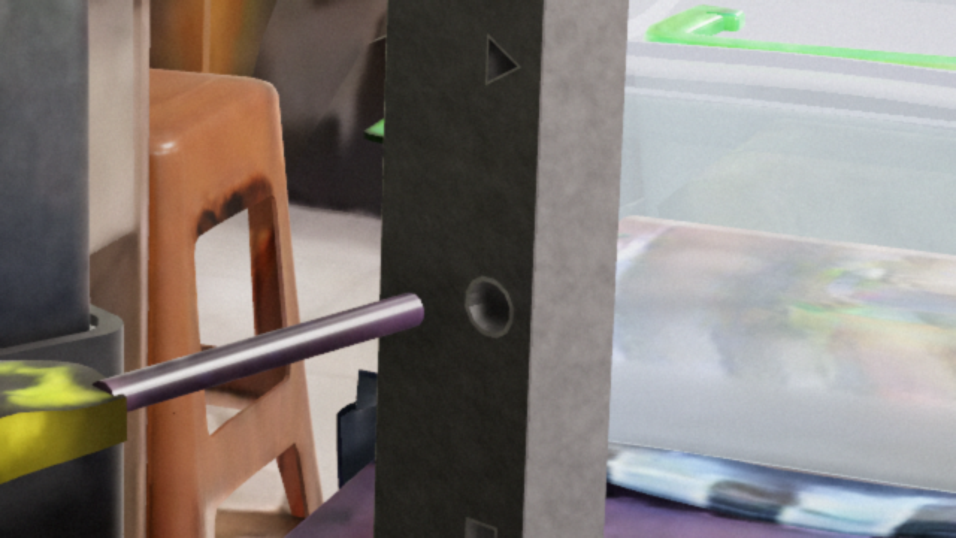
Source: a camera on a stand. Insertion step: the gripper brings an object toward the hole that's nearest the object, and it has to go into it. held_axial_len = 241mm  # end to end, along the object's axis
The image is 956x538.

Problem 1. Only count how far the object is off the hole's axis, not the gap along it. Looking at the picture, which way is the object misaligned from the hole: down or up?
Up

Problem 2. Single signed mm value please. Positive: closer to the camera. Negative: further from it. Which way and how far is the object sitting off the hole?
-6

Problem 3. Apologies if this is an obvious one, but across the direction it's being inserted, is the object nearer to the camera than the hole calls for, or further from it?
further
